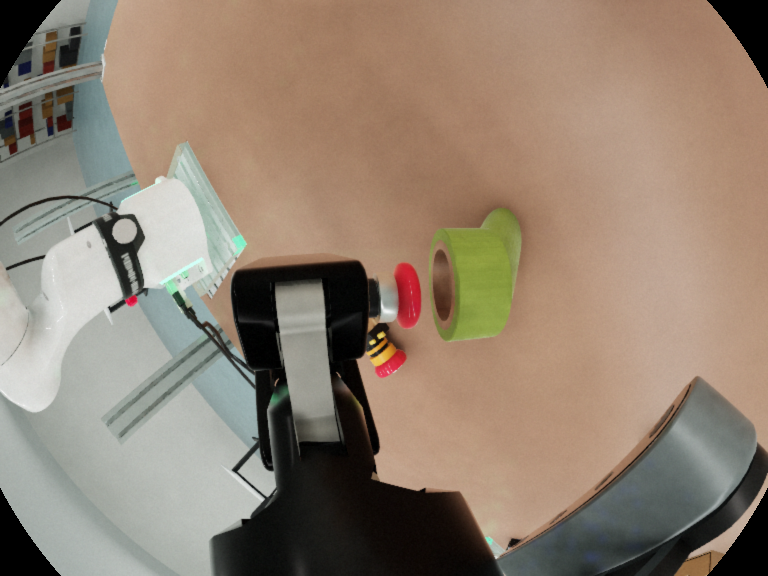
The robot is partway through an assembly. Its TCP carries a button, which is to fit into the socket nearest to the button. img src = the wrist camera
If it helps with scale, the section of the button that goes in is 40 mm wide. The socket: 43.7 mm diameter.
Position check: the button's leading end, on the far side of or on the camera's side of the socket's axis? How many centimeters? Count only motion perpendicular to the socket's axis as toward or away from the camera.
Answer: Hard to tell from this view: probably between 0.10 cm to the camera's side and 1.00 cm to the far side. I'd look again from closer, or from another side.

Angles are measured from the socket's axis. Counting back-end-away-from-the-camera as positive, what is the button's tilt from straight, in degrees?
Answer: -9 degrees

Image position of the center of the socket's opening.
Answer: x=441, y=285

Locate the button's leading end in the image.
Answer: x=413, y=295

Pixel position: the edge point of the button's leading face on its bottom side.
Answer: x=414, y=325

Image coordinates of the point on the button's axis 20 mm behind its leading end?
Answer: x=380, y=297

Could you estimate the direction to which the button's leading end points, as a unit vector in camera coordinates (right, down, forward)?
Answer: [0.97, -0.06, 0.22]

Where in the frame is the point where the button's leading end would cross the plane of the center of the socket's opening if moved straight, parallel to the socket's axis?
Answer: x=440, y=293
